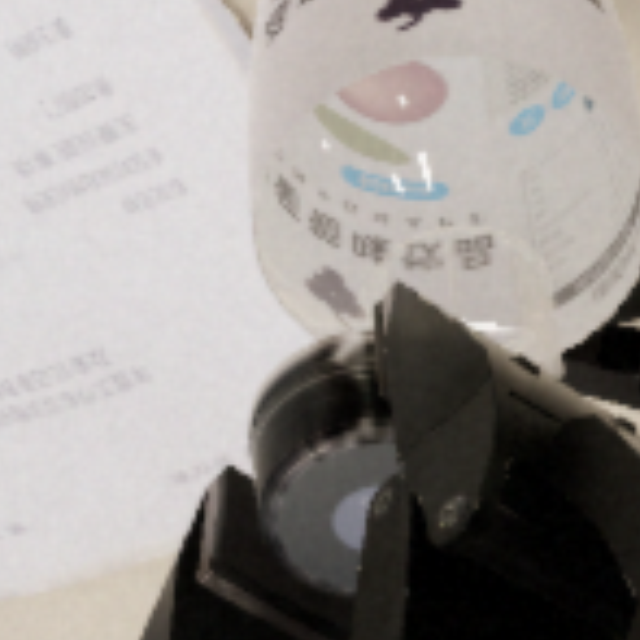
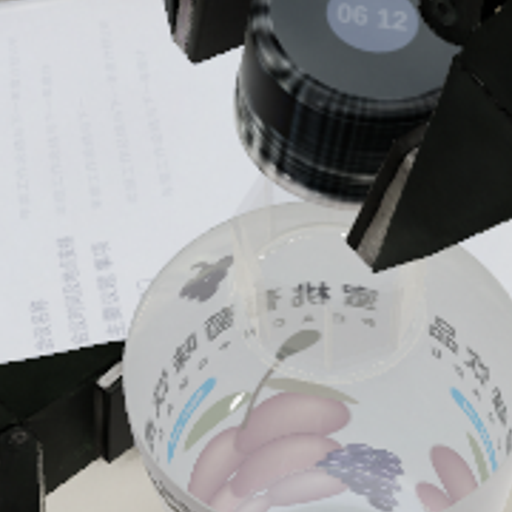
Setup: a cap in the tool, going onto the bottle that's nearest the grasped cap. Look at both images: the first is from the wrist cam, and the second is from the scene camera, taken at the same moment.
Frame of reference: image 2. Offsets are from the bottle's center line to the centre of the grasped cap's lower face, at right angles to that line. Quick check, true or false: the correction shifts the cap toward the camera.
True
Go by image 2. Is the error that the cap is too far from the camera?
Yes
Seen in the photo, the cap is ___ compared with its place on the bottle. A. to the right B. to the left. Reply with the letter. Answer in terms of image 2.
A
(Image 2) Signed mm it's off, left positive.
-2.3 mm
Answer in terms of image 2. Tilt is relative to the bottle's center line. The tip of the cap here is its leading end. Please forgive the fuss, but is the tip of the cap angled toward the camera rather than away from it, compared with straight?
No
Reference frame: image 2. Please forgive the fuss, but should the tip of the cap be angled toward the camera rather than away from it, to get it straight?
Yes
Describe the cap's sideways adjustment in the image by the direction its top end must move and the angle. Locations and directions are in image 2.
Left, 6°
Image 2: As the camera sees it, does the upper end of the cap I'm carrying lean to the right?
Yes
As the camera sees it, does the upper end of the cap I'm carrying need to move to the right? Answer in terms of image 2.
No
